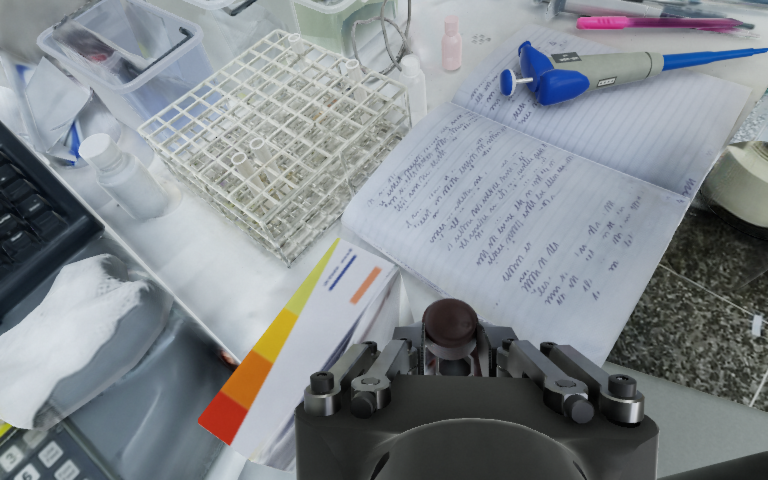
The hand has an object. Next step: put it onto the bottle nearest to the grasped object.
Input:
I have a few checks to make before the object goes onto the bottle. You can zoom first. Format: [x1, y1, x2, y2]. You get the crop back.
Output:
[370, 270, 510, 410]
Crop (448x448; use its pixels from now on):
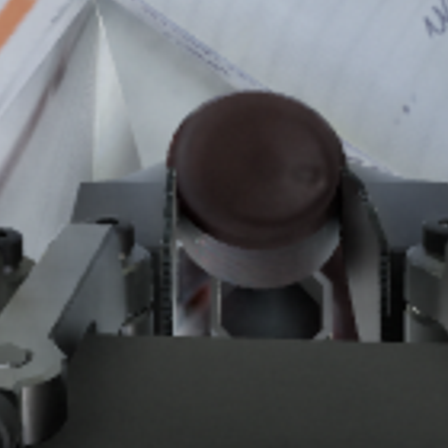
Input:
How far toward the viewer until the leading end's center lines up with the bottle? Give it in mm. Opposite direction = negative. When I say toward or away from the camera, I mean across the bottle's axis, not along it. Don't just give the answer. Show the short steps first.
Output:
Leading end at [257, 209], bottle at [271, 304]
Gap along the axis ≈ 32.9 mm
Pushed straight on, it lands at [257, 275]
Its miss has a component of 28.0 px away from the viewer
Scale that way ≈ 5.58 px/mm
Offset = 28.0 / 5.58 = 5.0 mm
So: 5.0
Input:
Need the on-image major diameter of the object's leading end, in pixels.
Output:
175
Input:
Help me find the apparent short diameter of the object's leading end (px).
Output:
155
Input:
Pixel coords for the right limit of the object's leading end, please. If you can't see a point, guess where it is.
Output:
[345, 212]
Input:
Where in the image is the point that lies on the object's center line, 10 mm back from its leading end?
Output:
[257, 178]
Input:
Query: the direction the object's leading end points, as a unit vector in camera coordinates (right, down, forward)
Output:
[0.10, 0.63, 0.77]
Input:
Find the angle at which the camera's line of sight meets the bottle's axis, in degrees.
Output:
17
